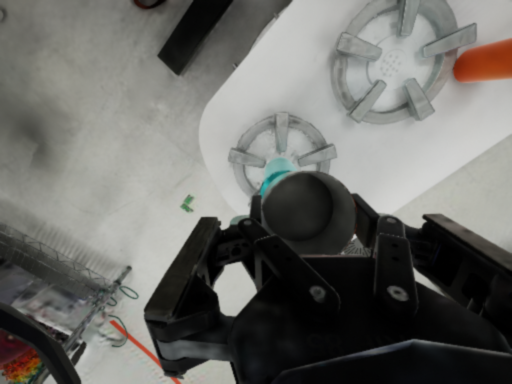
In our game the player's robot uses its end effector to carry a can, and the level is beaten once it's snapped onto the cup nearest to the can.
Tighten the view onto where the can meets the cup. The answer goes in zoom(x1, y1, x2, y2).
zoom(200, 120, 360, 280)
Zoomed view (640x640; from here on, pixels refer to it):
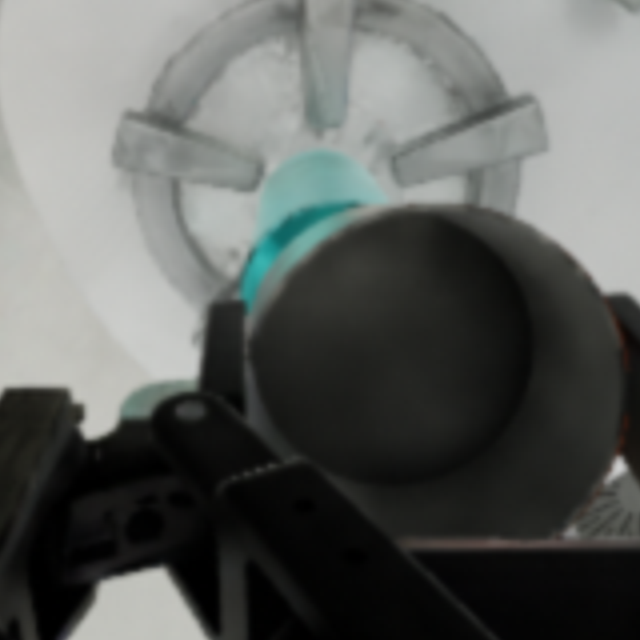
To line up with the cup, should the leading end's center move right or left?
Left
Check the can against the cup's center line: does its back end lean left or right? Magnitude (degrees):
Right, 5 deg
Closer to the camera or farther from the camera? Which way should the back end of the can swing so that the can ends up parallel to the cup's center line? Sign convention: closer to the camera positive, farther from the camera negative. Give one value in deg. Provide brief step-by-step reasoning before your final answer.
If it were straight, the can would be seen about 29° from end-on
It's seen about 12° from end-on
Its back end leans 29 - 12 = 17° closer to the camera, so its leading end points farther from the camera
So: -17
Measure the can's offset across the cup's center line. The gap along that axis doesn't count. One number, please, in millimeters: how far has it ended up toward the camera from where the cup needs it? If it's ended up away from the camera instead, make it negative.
-8.7 mm
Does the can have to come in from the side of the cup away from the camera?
Yes
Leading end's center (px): (386, 344)
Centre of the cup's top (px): (338, 296)
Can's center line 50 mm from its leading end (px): (427, 390)
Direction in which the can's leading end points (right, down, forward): [0.04, -0.10, 0.99]
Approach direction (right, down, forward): [0.04, -0.41, 0.91]
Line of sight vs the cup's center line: 25 deg
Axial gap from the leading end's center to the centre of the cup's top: 12.7 mm
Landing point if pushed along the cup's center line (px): (379, 320)
